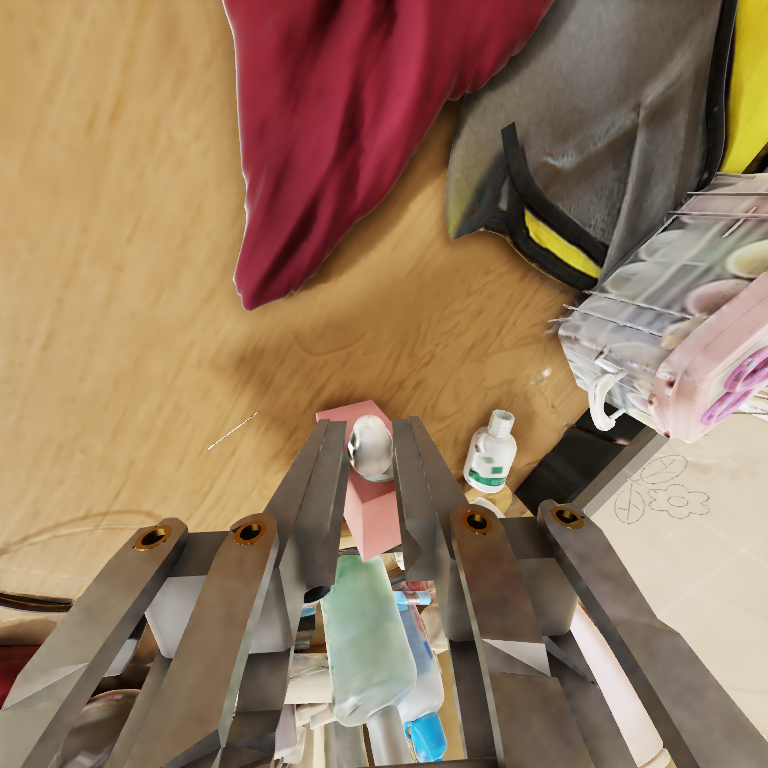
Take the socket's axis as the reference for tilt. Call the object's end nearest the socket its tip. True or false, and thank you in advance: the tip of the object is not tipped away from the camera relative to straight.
False
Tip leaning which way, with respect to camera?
Away from the camera.
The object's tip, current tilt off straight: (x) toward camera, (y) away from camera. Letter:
y
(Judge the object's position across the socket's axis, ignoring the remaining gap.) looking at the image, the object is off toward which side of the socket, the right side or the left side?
the left side
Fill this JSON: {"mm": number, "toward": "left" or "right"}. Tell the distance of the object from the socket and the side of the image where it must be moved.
{"mm": 4.4, "toward": "right"}
